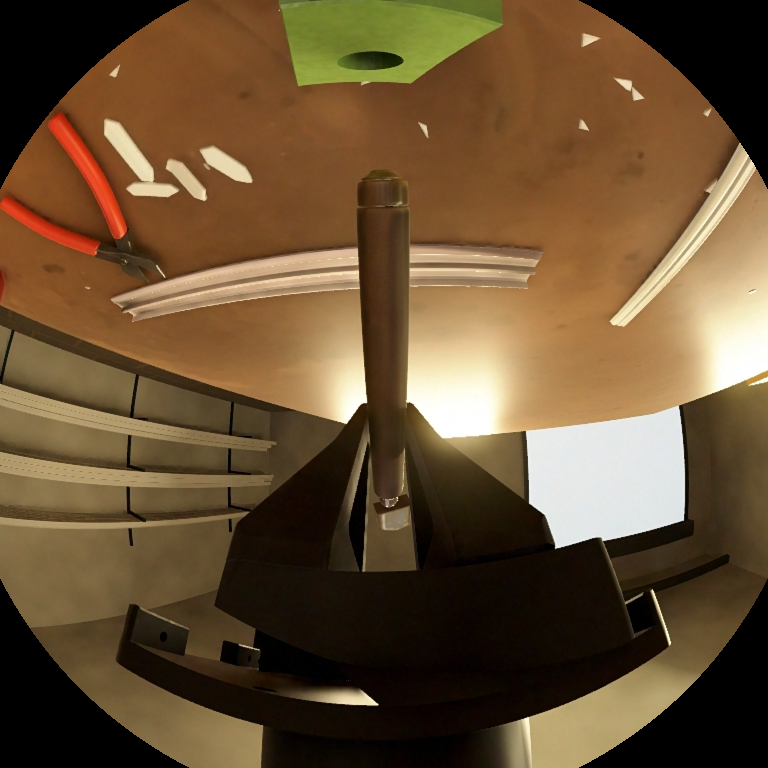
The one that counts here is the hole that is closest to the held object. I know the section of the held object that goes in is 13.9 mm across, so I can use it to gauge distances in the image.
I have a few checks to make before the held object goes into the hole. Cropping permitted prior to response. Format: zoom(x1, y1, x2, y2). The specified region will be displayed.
zoom(210, 0, 570, 360)
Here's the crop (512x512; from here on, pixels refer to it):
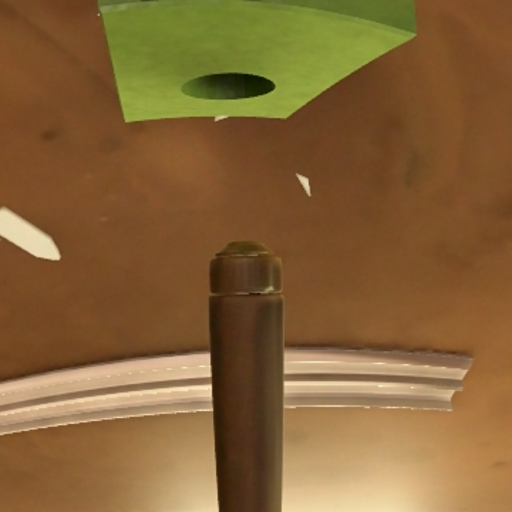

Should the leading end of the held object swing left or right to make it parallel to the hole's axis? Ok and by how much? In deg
0°

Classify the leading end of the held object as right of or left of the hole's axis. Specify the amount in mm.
right, 2.2 mm

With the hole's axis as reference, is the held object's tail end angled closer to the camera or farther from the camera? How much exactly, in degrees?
closer, 6°

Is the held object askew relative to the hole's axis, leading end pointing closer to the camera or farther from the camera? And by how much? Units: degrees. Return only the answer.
farther, 6°

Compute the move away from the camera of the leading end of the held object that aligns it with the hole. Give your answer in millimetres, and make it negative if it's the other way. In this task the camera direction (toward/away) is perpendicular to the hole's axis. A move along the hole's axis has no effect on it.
-3.8

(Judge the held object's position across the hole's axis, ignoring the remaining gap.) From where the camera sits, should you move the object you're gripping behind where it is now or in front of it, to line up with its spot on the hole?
In front
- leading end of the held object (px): x=244, y=242
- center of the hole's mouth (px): x=228, y=87
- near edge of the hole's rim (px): x=226, y=72
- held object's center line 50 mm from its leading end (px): x=249, y=480
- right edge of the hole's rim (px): x=275, y=87
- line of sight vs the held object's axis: 85°
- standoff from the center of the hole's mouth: 30.4 mm
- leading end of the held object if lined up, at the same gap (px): x=232, y=242
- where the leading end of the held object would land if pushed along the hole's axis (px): x=241, y=93
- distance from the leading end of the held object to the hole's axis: 4.4 mm
